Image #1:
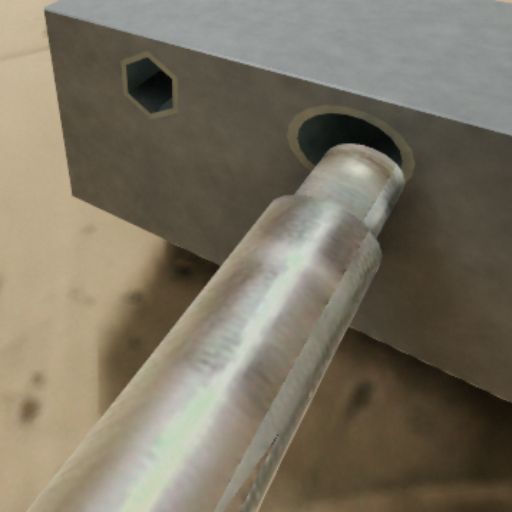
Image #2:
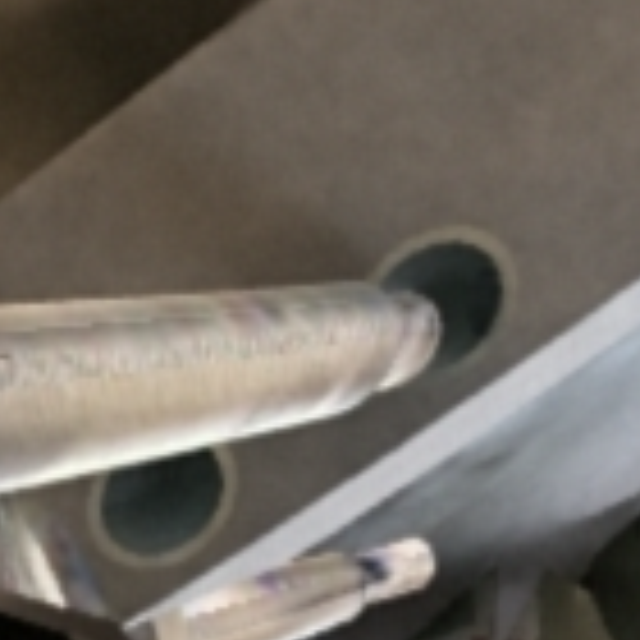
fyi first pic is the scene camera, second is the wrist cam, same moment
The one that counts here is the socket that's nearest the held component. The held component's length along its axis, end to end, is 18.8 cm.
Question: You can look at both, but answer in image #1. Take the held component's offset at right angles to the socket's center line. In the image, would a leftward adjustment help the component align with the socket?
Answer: Yes
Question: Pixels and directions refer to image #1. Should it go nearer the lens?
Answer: No
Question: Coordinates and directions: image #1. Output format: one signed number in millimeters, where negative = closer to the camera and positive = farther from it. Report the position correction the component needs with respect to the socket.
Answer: 2.4
